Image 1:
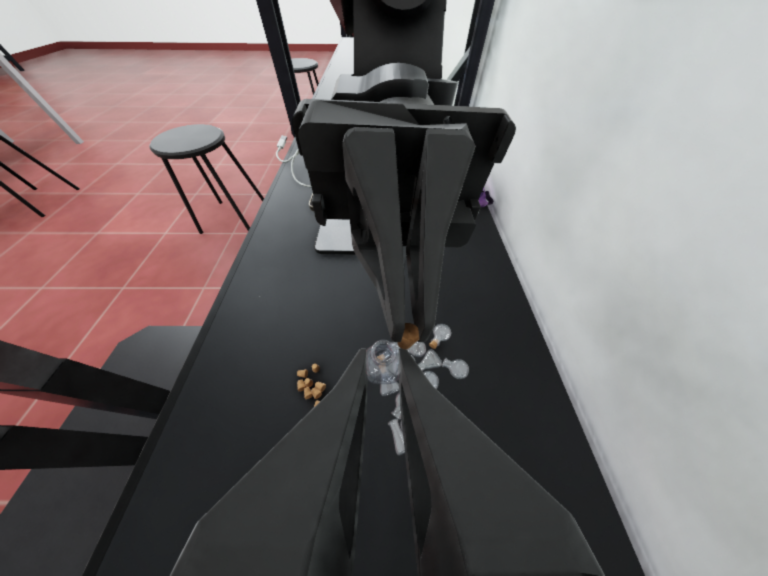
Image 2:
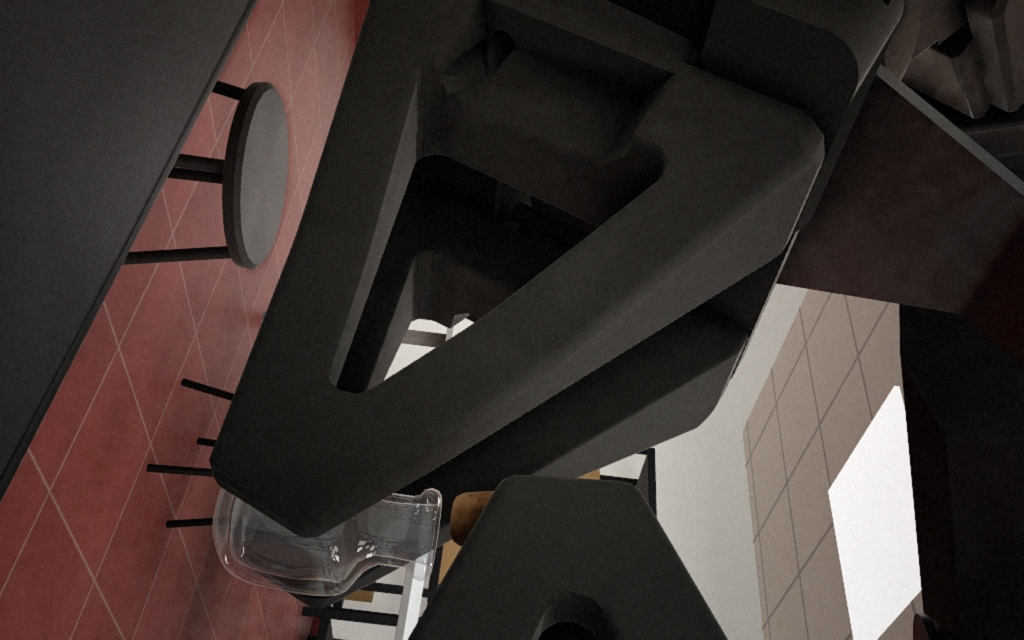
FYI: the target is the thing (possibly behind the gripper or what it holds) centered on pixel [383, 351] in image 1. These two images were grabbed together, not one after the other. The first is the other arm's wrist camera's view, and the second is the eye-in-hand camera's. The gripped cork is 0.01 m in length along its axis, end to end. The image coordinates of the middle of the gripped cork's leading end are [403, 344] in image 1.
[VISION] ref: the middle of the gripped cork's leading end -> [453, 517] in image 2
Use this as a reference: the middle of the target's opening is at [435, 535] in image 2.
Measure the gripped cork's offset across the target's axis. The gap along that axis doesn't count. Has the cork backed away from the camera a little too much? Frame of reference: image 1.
Yes

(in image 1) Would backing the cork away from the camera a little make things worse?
Yes

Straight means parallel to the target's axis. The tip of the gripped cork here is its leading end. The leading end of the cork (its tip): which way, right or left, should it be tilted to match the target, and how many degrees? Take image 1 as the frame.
Right, 11.1°

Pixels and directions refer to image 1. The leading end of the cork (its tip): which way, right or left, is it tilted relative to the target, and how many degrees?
Left, 11.1°

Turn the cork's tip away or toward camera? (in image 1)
away
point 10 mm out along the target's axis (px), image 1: [383, 341]
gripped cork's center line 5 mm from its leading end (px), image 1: [407, 337]
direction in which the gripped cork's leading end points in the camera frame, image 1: [-0.22, 0.66, 0.72]
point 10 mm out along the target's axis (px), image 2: [520, 545]
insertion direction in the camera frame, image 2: [-0.99, -0.12, -0.01]
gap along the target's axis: 2.0 mm
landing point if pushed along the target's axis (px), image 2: [434, 515]
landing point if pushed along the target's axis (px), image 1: [403, 346]
